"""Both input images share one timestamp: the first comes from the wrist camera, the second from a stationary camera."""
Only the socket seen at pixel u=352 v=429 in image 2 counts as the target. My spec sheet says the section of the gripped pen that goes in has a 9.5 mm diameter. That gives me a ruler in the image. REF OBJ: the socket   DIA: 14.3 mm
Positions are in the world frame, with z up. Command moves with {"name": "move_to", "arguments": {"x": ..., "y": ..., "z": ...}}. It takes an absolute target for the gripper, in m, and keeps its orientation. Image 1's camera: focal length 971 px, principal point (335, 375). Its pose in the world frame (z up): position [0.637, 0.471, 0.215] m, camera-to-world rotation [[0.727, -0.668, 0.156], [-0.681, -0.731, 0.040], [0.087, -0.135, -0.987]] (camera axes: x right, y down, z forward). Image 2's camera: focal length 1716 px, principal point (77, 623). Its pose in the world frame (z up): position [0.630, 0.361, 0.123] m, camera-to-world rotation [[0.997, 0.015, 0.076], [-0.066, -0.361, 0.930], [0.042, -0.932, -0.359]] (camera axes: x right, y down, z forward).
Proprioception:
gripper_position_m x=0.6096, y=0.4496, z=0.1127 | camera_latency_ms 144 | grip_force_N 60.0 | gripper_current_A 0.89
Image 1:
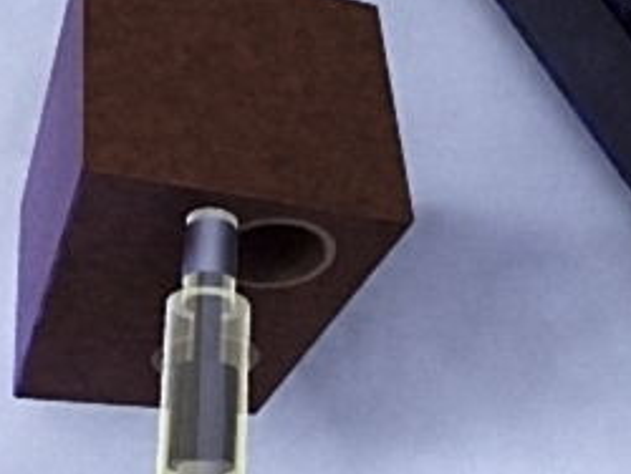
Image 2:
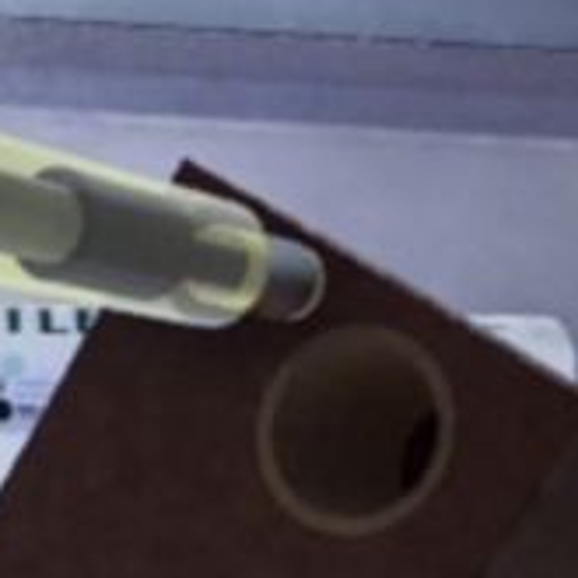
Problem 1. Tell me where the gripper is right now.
x=0.6096, y=0.4496, z=0.1127
